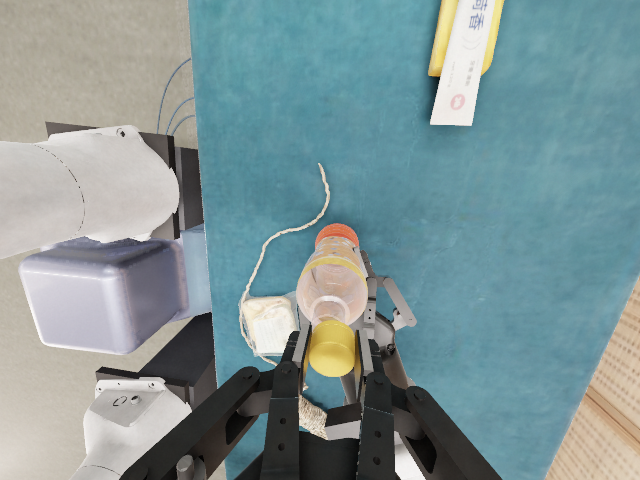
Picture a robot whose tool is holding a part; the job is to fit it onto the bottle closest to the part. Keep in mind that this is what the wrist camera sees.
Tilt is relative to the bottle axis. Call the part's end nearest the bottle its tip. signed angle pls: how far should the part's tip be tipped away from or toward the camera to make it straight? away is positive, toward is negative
+5.1°

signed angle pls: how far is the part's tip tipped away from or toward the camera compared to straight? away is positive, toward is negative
-5.1°

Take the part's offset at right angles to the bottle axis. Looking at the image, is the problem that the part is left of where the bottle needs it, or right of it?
It's right of it.

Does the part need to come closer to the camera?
Yes.

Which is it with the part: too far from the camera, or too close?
Too far from the camera, 4 mm.

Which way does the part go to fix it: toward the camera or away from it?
Toward the camera, 4 mm.
